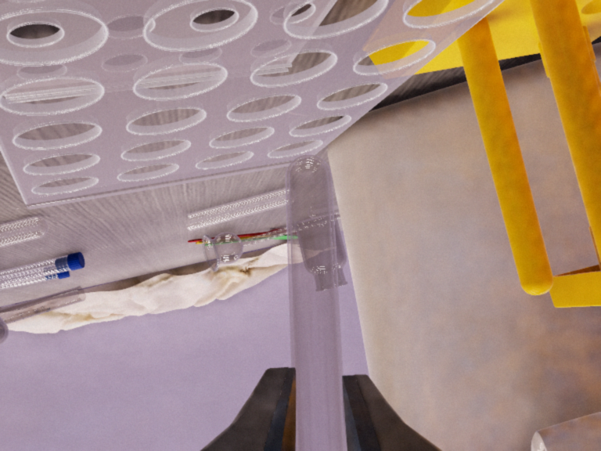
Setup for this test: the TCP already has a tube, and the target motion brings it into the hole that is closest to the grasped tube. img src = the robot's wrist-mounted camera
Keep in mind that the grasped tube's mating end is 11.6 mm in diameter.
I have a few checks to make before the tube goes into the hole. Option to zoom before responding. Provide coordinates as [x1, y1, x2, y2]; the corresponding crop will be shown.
[210, 120, 420, 330]
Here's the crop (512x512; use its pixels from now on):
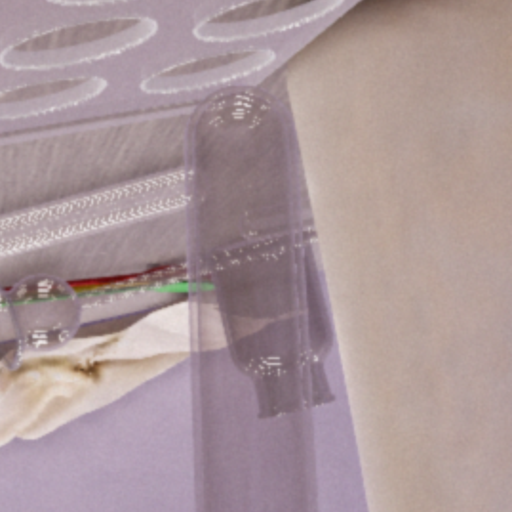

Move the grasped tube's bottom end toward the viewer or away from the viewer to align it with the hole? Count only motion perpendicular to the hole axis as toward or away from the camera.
away

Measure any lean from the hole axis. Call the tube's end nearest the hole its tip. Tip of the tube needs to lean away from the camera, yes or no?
No

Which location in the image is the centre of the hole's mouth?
(208, 72)

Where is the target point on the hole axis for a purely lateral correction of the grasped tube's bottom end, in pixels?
(214, 98)

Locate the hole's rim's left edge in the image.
(144, 88)

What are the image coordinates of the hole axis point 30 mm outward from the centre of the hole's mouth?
(275, 352)

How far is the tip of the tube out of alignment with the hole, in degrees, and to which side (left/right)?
10 degrees, right

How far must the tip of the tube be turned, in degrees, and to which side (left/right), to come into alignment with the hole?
10 degrees, left

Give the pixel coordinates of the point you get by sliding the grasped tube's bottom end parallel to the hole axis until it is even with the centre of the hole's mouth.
(231, 63)

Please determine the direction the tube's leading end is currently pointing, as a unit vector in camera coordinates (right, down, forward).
[-0.04, -0.95, 0.31]

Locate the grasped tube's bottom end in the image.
(238, 89)

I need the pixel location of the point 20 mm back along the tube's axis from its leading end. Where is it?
(246, 274)

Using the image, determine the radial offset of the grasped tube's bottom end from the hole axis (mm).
3.1
